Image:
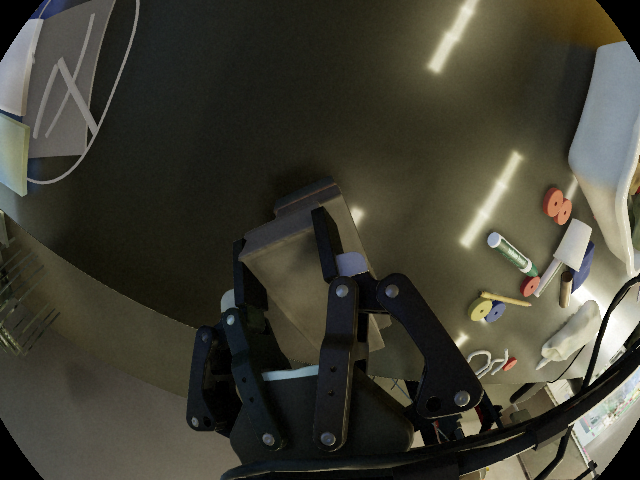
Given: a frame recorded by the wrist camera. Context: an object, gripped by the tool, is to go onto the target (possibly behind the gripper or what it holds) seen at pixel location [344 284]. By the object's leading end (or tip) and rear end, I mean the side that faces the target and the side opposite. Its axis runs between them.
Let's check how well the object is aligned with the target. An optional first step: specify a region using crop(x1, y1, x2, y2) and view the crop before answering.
crop(130, 70, 420, 360)
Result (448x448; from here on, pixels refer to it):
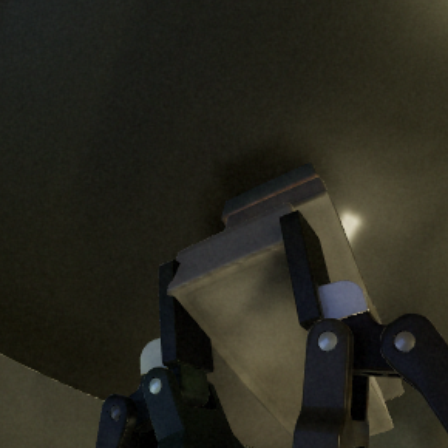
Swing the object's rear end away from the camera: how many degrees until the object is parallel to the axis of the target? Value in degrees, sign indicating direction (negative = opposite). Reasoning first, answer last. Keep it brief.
If it were straight, the object would be seen about 38° from end-on
It's seen about 45° from end-on
Its rear end leans 45 - 38 = 7° away from the camera, so its leading end points towards the camera
Answer: -7
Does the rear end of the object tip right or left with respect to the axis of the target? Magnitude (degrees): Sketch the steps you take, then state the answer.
Leading end at (298, 336)
20 mm back along its center line: (303, 369)
If it were straight, that would be at (302, 365)
The difference has a component of 0.3 px right
At about 2.39 px/mm, that's 0.3 / 2.39 = 0.1 mm
Its rear end leans asin(0.1 / 20) = 0° that way
Answer: 0°
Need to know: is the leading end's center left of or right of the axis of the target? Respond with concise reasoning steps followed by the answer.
Leading end at (298, 336), target at (331, 331)
Gap along the axis ≈ 7.5 mm
Pushed straight on, it lands at (296, 326)
Its miss has a component of 32.9 px left
Scale that way ≈ 2.09 px/mm
Offset = 32.9 / 2.09 = 15.7 mm
Answer: Left
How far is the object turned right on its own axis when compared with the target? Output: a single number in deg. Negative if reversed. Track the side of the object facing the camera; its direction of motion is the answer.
-1
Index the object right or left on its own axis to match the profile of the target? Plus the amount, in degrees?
Right, 1°
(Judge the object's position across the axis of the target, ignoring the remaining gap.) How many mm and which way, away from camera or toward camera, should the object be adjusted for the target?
6.5 mm away from the camera.
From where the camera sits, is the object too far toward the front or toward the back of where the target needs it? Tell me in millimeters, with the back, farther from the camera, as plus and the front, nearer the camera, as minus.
-6.5 mm
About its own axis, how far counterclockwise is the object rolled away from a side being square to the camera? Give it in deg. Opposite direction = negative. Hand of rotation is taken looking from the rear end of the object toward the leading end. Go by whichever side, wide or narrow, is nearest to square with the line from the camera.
17
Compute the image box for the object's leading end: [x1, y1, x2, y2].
[176, 199, 381, 418]
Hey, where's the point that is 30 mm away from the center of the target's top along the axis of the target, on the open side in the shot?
(341, 373)
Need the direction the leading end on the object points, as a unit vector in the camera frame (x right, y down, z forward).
[-0.10, -0.55, 0.83]
